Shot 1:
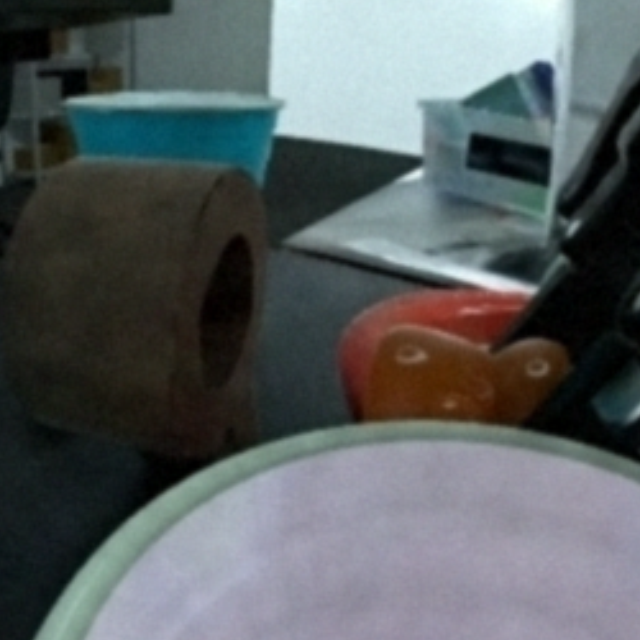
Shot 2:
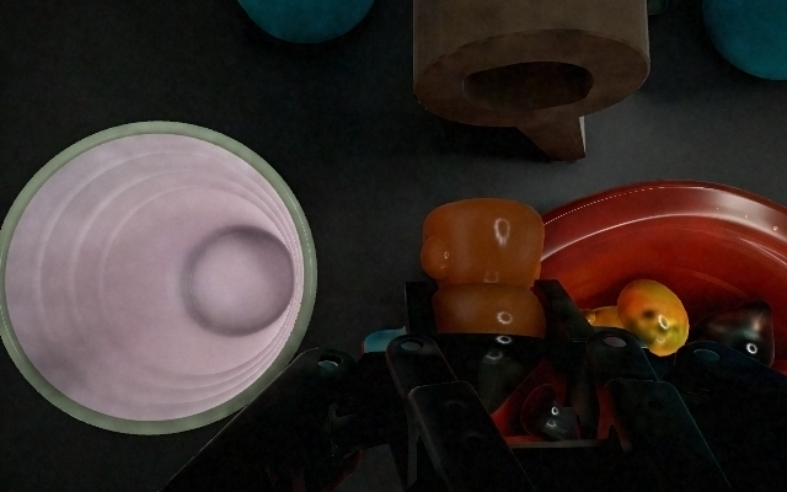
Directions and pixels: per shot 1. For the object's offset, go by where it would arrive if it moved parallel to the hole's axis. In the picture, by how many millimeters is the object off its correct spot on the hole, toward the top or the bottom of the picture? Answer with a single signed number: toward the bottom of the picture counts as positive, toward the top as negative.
+16 mm

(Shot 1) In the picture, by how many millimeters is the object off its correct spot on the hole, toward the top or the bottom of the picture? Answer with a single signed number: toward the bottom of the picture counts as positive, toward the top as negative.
+16 mm

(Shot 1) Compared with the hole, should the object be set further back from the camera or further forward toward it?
Further back

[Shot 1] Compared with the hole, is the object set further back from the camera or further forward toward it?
Further forward

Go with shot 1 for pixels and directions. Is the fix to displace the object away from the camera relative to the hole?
Yes

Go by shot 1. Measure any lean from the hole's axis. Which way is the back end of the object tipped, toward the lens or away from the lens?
Toward the lens

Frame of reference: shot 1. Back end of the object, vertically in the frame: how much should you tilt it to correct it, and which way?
6.0°, down
